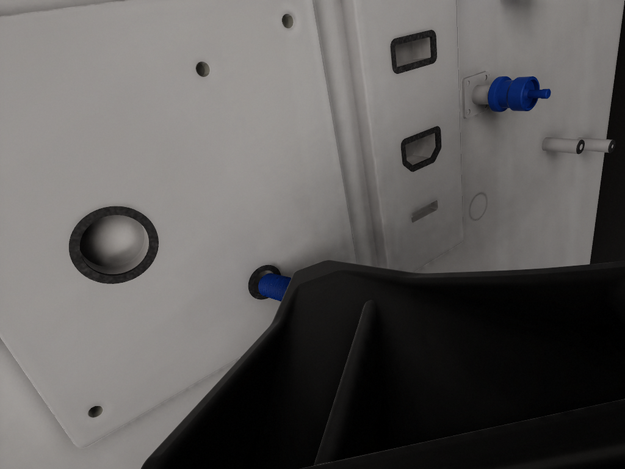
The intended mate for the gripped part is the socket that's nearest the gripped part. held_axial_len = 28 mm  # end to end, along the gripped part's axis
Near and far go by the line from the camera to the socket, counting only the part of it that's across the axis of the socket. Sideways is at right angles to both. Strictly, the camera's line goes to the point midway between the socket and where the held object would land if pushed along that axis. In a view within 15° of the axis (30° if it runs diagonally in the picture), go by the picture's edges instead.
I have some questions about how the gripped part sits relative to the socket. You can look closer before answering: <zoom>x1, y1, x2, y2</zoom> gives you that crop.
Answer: <zoom>220, 240, 320, 340</zoom>
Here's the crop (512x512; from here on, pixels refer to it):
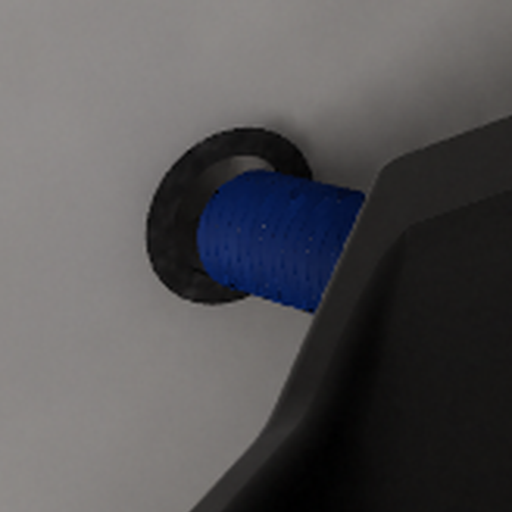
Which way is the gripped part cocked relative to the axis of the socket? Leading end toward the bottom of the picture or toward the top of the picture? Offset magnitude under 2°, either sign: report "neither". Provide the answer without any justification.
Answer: Down
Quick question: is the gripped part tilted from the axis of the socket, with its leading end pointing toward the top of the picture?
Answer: No
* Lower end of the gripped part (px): x=248, y=228
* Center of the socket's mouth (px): x=232, y=217
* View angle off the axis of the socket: 36°
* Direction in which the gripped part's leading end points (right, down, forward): [-0.64, -0.05, 0.77]
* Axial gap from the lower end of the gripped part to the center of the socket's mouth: 2.4 mm
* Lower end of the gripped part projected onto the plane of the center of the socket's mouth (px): x=232, y=215
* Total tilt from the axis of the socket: 14°
